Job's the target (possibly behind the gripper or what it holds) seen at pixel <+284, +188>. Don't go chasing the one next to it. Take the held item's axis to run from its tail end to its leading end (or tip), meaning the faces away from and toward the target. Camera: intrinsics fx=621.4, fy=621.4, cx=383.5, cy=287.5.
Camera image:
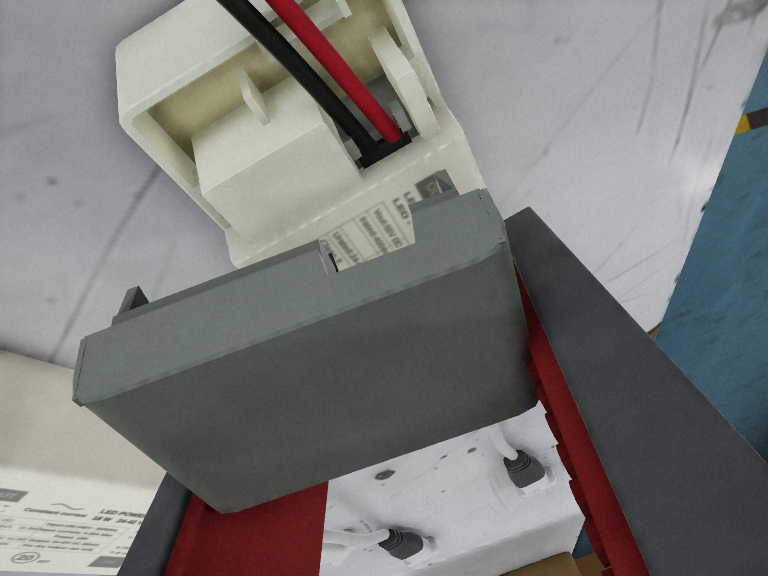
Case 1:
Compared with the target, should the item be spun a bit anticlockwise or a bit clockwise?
anticlockwise
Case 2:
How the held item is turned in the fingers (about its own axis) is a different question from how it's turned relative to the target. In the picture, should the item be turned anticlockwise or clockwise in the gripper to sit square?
anticlockwise
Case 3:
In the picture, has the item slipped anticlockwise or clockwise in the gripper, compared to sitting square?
clockwise
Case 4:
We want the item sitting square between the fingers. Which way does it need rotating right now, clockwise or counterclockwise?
It needs rotating counterclockwise, by 14°.
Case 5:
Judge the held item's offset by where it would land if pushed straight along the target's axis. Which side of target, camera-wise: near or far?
Near.
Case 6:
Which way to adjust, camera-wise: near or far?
Far.
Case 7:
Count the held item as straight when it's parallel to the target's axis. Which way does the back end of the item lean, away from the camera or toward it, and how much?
Toward the camera, 5 degrees.
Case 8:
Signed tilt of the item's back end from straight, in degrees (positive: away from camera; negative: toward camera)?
-5°
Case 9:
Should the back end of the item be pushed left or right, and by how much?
Right, 6°
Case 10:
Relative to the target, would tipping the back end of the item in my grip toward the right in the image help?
Yes
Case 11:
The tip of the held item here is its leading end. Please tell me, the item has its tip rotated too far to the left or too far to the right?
Too far to the right.
